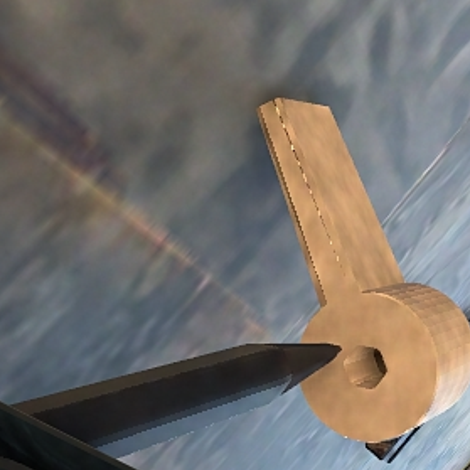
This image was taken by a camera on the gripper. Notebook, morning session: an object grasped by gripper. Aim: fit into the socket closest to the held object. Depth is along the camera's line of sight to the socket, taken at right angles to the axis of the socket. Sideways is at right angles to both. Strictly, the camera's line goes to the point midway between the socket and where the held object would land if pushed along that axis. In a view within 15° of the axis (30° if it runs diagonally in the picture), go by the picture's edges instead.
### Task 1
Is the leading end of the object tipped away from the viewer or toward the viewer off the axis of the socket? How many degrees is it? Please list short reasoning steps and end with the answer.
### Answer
If it were straight, the object would be seen about 22° from end-on
It's seen about 26° from end-on
Its tail end leans 26 - 22 = 4° away from the viewer, so its leading end points toward the viewer
So: Toward, 4 degrees

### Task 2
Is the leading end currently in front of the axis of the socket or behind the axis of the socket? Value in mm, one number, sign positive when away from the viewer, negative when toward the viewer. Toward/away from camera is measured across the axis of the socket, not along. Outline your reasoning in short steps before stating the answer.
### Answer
Leading end at (338, 348), socket at (365, 367)
Gap along the axis ≈ 2.4 mm
Pushed straight in, it lands at (344, 346)
Its miss has a component of 12.6 px away from the viewer
Scale that way ≈ 6.92 px/mm
Offset = 12.6 / 6.92 = 1.8 mm
So: 1.8

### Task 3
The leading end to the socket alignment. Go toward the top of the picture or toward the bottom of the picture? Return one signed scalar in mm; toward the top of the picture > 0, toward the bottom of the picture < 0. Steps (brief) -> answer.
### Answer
Leading end at (338, 348), socket at (365, 367)
Gap along the axis ≈ 2.4 mm
Pushed straight in, it lands at (344, 346)
Its miss has a component of 25.8 px toward the top of the picture
Scale that way ≈ 7.54 px/mm
Offset = 25.8 / 7.54 = 3.4 mm
So: -3.4
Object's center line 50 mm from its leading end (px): (120, 416)
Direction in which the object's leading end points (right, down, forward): [0.45, 0.00, 0.90]
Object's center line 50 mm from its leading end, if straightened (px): (148, 409)
